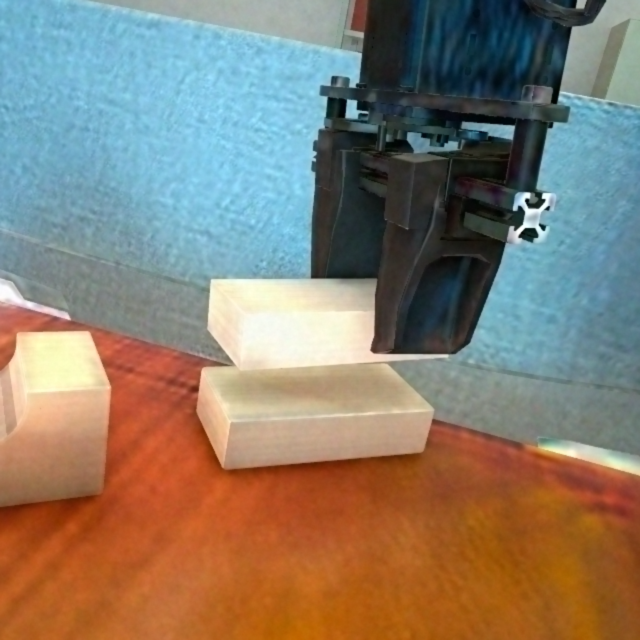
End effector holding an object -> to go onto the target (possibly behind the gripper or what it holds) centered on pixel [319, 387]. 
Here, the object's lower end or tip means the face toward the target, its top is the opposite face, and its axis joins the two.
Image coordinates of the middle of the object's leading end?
[328, 343]
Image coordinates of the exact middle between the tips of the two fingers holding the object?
[385, 330]
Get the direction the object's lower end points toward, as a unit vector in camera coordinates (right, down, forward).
[-0.12, 0.94, 0.31]
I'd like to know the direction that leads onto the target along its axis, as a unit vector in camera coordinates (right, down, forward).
[-0.18, 0.92, 0.35]
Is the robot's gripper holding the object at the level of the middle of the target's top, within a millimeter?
No
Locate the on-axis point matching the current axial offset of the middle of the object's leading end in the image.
[328, 343]
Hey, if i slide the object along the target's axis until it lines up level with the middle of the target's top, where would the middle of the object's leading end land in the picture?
[319, 387]
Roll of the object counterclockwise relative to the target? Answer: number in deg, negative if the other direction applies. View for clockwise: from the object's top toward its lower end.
1
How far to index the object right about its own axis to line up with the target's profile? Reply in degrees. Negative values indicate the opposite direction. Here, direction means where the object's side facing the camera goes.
-1
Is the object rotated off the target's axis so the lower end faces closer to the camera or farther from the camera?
Closer
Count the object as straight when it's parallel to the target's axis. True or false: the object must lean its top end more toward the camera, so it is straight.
True
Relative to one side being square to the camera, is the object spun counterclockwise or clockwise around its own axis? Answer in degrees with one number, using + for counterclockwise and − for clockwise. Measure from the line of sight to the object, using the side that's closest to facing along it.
28
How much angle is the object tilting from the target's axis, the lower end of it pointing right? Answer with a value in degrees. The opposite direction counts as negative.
4
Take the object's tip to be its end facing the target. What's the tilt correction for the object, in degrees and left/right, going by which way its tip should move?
4° left
